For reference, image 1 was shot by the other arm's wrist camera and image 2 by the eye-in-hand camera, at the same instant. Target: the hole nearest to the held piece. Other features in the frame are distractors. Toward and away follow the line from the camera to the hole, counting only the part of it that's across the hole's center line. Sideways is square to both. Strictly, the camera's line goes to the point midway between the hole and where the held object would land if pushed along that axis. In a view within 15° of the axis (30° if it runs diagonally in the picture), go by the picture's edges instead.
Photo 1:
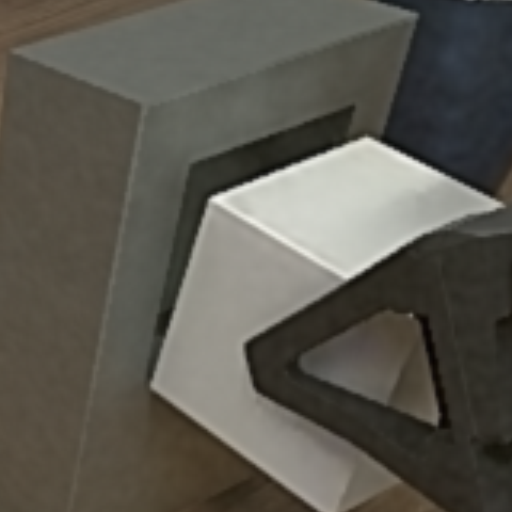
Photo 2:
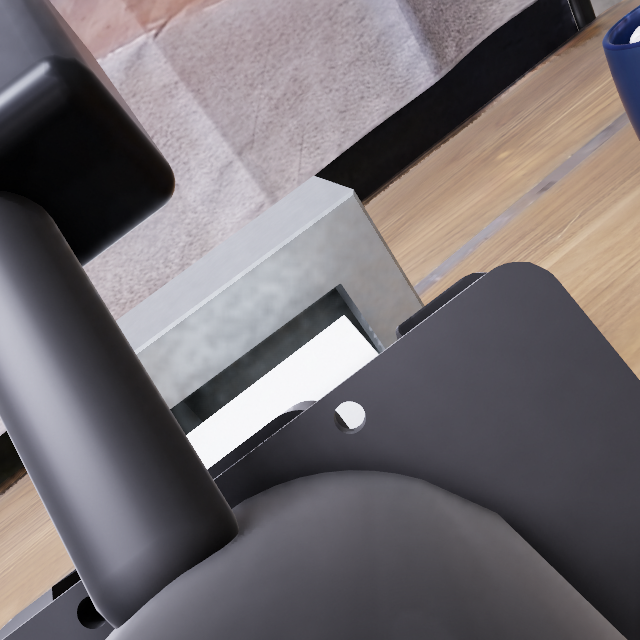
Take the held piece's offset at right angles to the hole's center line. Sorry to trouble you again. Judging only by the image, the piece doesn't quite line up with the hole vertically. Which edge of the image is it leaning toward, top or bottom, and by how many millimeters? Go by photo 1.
Bottom, 3.7 mm

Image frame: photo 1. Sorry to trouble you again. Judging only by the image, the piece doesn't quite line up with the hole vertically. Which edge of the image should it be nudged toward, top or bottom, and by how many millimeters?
Top, 3.7 mm

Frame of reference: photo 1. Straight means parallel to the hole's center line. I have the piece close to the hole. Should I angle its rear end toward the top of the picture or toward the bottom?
Top

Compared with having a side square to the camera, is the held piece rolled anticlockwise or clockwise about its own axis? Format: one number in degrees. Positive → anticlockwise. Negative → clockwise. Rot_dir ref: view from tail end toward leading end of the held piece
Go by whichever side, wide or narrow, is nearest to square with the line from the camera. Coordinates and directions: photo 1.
+35.3

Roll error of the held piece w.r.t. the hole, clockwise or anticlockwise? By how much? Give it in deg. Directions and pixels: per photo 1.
1.4 degrees anticlockwise

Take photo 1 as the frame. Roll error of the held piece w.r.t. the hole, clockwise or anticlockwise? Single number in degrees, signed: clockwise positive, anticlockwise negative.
-1.4

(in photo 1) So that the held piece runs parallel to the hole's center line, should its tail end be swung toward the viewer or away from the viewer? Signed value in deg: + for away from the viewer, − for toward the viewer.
-2.3

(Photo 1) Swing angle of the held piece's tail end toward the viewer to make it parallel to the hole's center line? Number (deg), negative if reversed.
+2.3

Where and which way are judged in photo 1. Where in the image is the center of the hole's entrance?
(247, 246)

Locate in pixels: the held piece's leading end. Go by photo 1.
(255, 264)

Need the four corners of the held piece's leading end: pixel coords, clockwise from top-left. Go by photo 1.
(208, 197), (367, 135), (294, 321), (148, 387)

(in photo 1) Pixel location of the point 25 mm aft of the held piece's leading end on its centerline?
(327, 308)

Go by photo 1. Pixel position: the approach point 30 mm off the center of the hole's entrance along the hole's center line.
(338, 288)

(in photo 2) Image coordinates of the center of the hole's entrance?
(313, 421)

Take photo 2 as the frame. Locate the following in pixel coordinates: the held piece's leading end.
(317, 438)

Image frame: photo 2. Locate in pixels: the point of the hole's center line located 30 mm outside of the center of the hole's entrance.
(339, 471)

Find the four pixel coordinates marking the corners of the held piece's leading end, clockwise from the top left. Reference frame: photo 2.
(178, 440), (343, 314), (433, 437), (295, 543)

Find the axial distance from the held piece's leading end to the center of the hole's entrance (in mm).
5.1

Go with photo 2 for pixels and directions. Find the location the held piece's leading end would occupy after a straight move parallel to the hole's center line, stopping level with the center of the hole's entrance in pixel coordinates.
(313, 431)

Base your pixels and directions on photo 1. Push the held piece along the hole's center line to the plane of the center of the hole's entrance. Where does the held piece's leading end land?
(240, 258)
